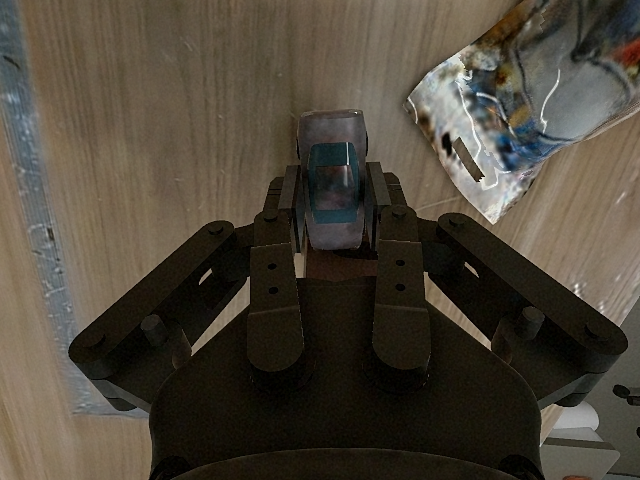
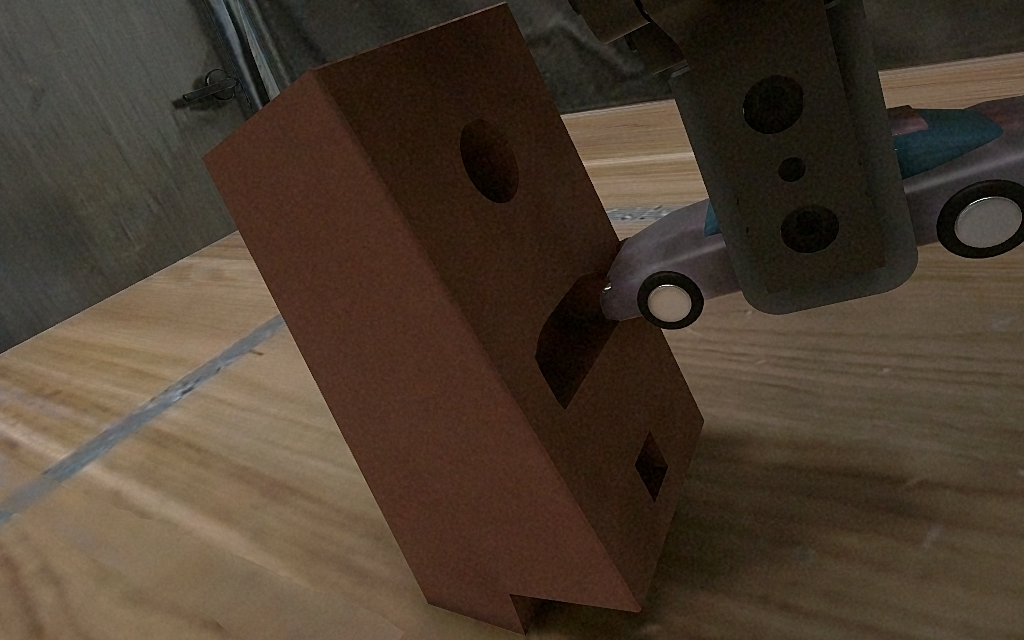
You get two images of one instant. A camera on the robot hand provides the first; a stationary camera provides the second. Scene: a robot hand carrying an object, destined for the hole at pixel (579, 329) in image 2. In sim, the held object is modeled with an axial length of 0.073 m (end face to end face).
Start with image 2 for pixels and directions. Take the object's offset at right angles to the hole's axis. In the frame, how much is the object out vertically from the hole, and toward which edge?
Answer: 7.7 mm, toward the top edge
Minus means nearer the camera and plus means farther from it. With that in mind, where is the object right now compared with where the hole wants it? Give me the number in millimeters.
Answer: +11.2 mm
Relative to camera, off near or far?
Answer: Far
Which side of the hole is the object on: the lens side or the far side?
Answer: the far side
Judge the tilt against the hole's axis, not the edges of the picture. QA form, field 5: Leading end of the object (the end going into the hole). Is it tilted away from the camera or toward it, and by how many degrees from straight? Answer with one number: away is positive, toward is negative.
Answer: -9°
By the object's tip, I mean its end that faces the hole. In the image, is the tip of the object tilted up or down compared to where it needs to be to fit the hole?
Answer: down
